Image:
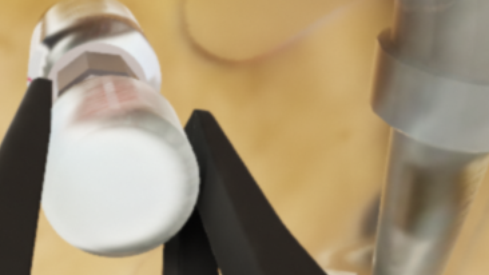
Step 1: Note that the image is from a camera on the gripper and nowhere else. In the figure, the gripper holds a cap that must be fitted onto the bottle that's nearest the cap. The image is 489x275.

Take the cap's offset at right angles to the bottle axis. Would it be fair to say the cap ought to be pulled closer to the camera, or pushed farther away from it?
pushed
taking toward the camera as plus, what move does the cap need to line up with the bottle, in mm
-3 mm
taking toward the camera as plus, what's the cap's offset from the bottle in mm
+3 mm
